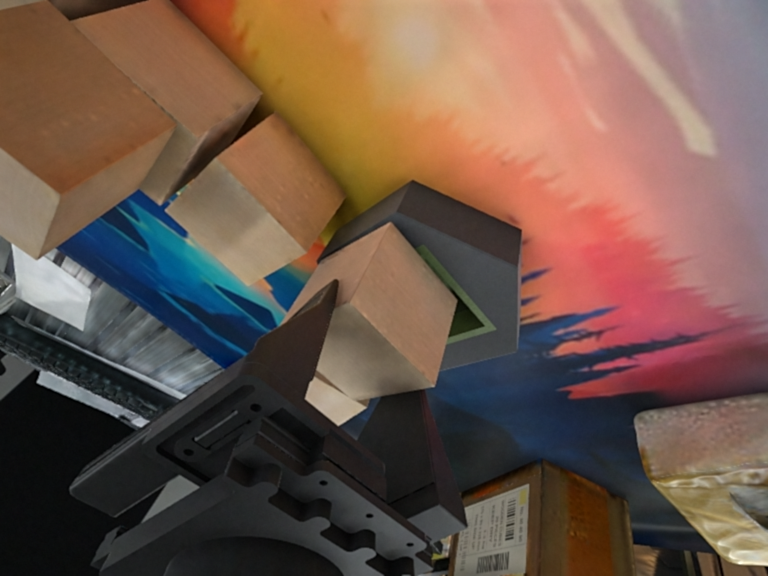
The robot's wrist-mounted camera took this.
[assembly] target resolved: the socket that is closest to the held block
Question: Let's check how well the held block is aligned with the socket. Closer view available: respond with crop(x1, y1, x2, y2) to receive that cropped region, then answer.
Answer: crop(230, 60, 620, 450)
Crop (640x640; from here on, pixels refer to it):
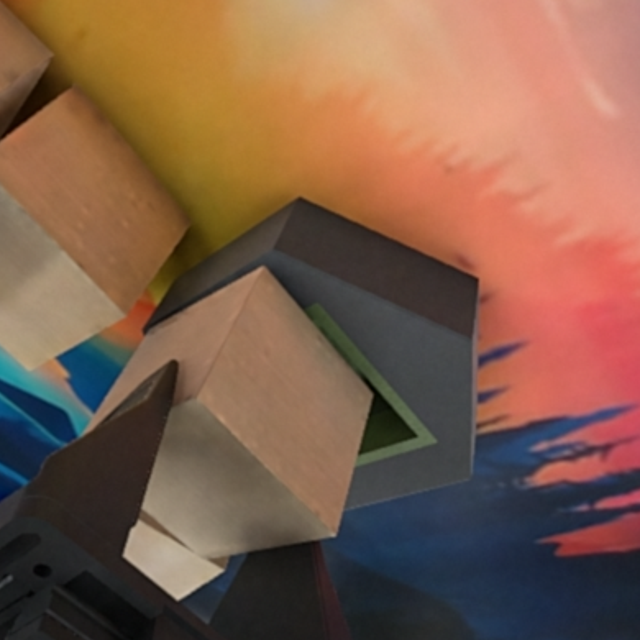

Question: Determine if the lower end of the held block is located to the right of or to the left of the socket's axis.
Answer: left

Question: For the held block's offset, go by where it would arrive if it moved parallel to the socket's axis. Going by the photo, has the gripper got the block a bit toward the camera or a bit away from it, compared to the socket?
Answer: A bit toward the camera, 16 mm.

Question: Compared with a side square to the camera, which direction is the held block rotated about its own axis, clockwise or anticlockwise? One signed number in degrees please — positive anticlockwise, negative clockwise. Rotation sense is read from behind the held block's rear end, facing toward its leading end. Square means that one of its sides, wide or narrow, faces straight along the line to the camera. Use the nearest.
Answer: -32

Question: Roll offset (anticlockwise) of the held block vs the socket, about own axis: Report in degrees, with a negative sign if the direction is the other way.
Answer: -1

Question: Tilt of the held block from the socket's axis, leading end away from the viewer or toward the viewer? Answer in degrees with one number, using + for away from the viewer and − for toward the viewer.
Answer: -1

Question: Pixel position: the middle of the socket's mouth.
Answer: [306, 406]

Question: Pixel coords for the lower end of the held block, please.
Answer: [258, 360]

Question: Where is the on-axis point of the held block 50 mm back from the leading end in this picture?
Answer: [209, 471]

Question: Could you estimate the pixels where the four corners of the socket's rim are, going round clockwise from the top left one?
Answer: [199, 376], [316, 318], [419, 437], [298, 474]

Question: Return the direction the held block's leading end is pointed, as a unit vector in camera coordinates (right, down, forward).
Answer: [0.31, -0.68, 0.67]

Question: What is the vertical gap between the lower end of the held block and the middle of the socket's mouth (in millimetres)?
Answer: 2 mm

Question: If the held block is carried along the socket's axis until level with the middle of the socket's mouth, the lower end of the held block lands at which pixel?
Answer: [260, 356]

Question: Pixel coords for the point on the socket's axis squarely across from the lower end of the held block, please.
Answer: [304, 410]
